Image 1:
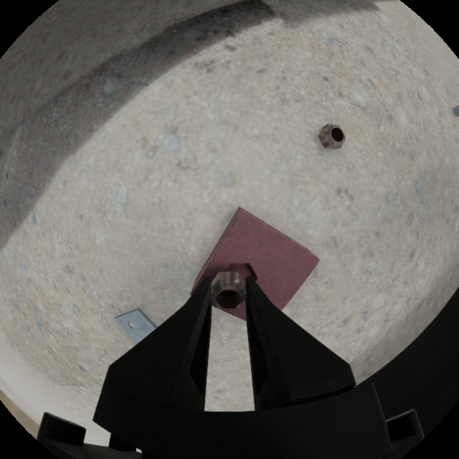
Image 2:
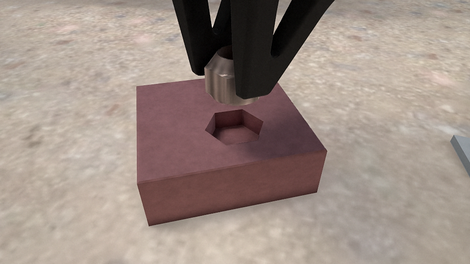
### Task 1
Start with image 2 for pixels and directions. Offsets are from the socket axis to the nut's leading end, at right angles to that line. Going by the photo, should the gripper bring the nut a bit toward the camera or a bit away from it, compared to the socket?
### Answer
A bit away from the camera, 10.9 mm.

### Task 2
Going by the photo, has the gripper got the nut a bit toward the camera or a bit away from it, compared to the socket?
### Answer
A bit toward the camera, 10.9 mm.
